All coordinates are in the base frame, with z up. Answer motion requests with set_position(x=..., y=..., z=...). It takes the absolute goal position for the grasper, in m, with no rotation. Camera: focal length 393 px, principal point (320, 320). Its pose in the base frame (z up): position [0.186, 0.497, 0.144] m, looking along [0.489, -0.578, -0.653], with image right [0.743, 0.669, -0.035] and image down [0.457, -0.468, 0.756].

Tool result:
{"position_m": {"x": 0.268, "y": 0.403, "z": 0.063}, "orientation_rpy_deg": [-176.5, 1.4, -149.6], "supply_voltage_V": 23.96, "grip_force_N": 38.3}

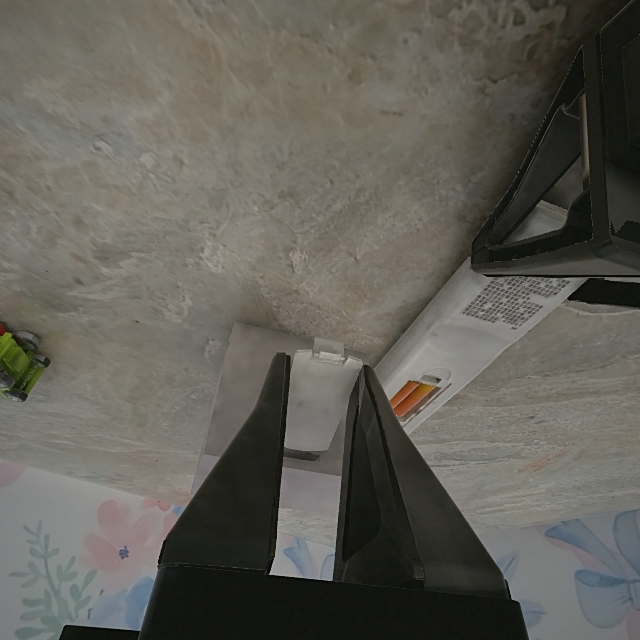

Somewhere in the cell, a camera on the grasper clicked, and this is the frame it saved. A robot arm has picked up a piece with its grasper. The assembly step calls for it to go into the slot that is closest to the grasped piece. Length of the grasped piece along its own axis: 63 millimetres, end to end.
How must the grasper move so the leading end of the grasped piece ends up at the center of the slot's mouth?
set_position(x=0.273, y=0.392, z=0.061)
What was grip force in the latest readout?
38.3 N
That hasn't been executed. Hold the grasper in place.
set_position(x=0.268, y=0.403, z=0.063)
